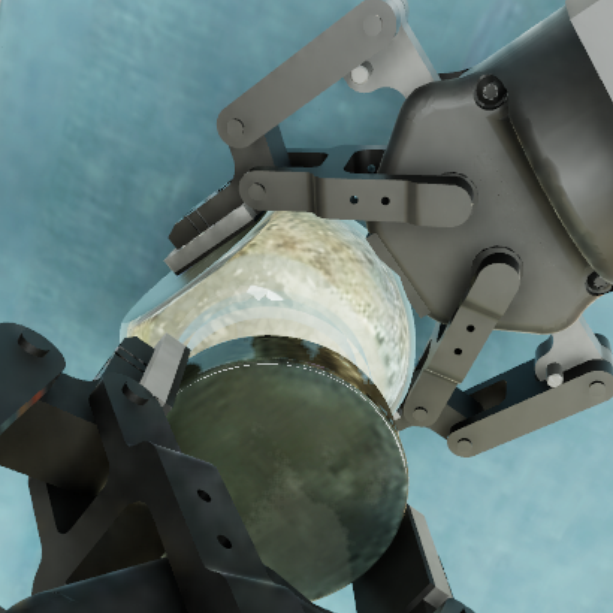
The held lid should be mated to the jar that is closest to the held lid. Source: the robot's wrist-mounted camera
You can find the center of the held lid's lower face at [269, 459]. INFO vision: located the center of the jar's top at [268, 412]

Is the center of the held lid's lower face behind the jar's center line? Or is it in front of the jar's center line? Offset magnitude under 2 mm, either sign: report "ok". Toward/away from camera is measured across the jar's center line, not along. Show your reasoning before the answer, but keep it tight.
Leading end at [269, 459], jar at [268, 412]
Gap along the axis ≈ 22.8 mm
Pushed straight on, it lands at [269, 421]
Its miss has a component of 9.4 px away from the viewer
Scale that way ≈ 3.31 px/mm
Offset = 9.4 / 3.31 = 2.8 mm
Answer: behind

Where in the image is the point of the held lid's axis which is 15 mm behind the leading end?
[268, 488]

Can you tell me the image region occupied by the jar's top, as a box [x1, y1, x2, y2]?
[157, 306, 376, 507]

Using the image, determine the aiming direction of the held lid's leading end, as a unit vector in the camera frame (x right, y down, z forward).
[-0.06, -0.37, 0.93]

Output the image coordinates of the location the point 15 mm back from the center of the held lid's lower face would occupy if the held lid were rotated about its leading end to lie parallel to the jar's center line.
[268, 488]
